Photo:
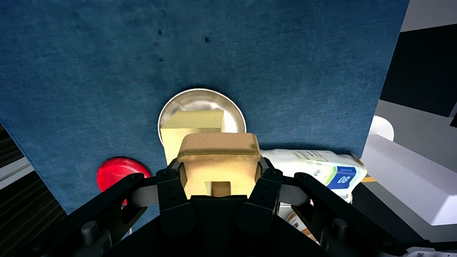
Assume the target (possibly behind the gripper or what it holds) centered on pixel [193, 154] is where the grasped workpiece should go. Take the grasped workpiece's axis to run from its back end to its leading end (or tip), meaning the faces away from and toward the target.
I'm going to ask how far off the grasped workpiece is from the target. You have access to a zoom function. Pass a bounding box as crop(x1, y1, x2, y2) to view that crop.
crop(100, 47, 310, 257)
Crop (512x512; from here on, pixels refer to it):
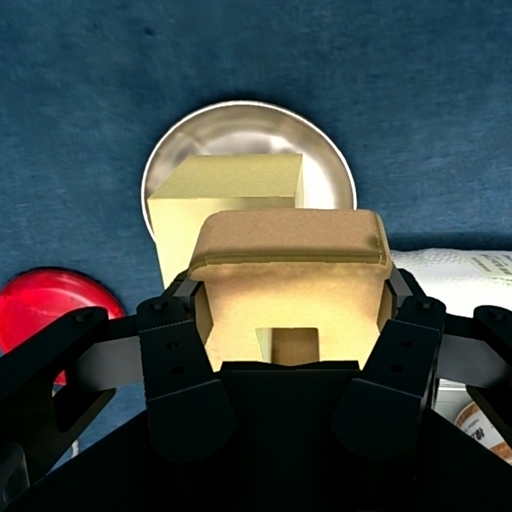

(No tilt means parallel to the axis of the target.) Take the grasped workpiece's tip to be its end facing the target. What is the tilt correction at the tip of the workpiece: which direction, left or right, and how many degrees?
Right, 3°

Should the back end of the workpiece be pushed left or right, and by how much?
Left, 3°

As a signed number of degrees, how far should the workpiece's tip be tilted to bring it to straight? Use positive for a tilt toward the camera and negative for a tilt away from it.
-13°

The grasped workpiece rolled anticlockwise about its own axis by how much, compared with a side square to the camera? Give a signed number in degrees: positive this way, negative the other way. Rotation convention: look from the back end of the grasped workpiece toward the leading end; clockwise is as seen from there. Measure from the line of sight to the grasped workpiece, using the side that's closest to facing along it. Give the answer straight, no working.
2

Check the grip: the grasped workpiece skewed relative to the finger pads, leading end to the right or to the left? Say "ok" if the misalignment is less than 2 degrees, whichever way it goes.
ok
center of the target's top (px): (228, 262)
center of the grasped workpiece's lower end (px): (293, 295)
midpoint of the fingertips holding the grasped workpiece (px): (296, 280)
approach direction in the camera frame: [-0.02, -0.40, 0.92]
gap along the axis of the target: 20 mm
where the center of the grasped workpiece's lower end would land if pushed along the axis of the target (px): (294, 271)
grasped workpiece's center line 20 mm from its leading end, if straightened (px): (292, 326)
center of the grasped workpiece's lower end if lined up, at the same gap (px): (220, 286)
